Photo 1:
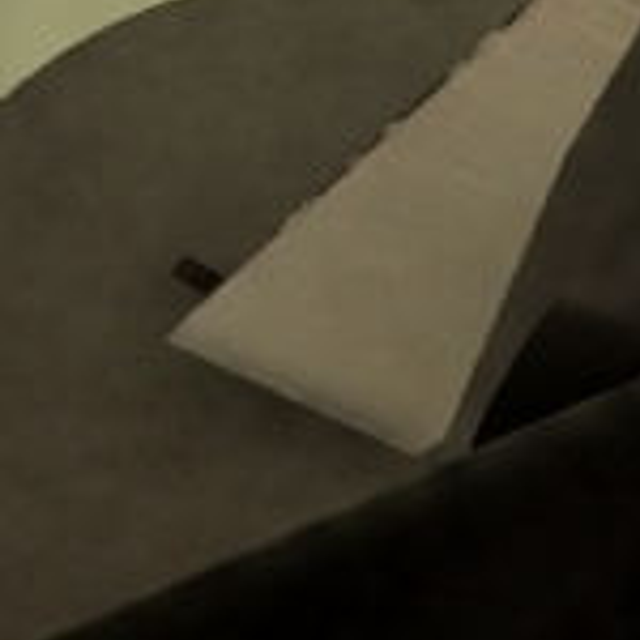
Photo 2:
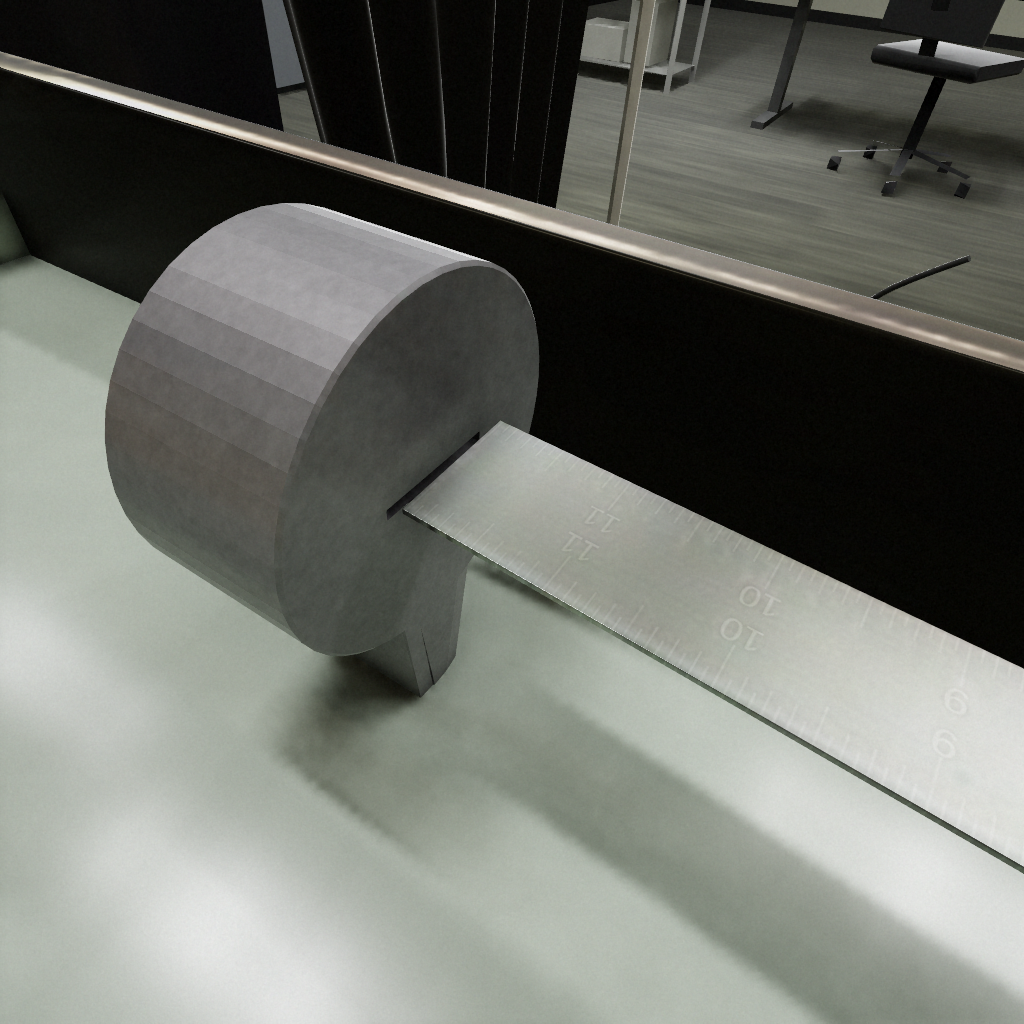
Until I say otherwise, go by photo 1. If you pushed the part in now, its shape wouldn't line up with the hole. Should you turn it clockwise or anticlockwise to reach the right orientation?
Turn it clockwise.
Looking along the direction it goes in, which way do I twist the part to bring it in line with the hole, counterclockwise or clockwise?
Twist it 6° clockwise.
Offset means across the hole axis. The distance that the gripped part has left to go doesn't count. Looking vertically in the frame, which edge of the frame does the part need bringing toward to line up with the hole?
The top edge
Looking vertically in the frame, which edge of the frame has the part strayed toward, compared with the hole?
The bottom edge
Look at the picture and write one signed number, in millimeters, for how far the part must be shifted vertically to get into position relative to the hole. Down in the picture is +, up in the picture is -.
-7 mm
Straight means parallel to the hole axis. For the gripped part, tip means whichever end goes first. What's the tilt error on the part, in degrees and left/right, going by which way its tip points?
3° left
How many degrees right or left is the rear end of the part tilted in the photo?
3° right.
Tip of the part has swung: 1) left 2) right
1
